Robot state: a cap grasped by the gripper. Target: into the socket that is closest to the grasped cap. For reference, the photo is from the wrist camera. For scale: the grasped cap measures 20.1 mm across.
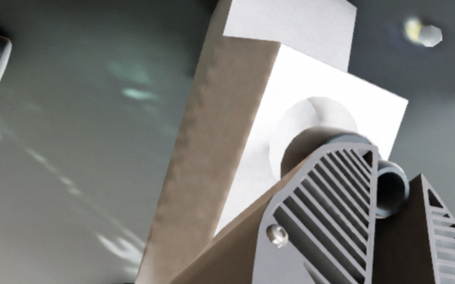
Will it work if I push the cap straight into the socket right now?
No. Swing the cap's tail end 5° further from the camera, pivoting on its leading end. Shift the cap 4 mm toward the top of the picture and 3 mm further from the camera. Then slide it straight in.
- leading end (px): (318, 168)
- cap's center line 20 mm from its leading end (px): (361, 182)
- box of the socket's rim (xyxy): [269, 96, 359, 200]
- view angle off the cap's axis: 28°
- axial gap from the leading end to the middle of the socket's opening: 9 mm
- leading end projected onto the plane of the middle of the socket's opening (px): (299, 162)
